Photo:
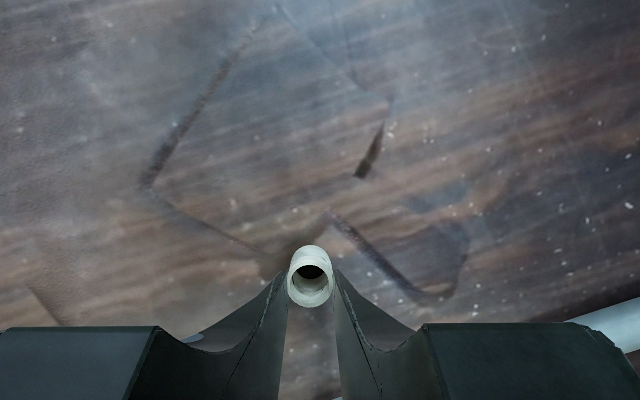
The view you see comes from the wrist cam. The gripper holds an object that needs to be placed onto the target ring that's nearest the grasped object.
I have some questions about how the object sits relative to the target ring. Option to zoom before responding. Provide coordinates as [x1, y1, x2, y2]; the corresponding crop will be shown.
[260, 220, 360, 320]
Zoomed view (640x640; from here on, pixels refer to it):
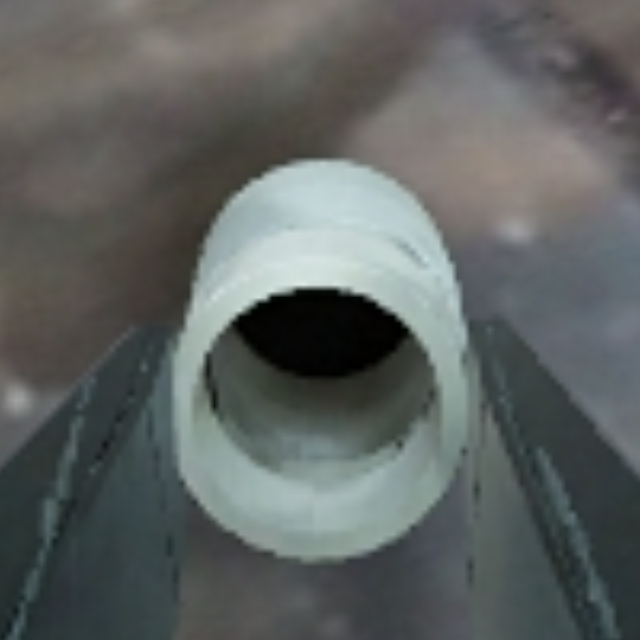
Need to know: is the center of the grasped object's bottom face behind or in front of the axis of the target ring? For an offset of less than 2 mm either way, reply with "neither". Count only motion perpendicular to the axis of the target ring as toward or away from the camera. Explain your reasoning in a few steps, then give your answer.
Leading end at (321, 368), target ring at (324, 354)
Gap along the axis ≈ 2.0 mm
Pushed straight on, it lands at (321, 358)
Its miss has a component of 3.7 px away from the viewer
Scale that way ≈ 12.91 px/mm
Offset = 3.7 / 12.91 = 0.3 mm
Final answer: neither
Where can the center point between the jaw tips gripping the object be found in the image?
(317, 303)
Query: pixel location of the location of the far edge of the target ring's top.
(319, 490)
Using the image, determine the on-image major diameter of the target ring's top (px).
284
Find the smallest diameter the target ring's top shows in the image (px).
269
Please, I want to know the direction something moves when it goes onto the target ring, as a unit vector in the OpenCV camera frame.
[-0.02, -0.12, 0.99]
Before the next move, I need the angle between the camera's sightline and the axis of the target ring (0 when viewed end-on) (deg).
20
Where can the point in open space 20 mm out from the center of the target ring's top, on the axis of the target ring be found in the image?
(320, 463)
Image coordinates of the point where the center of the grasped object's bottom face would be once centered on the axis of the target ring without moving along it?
(324, 364)
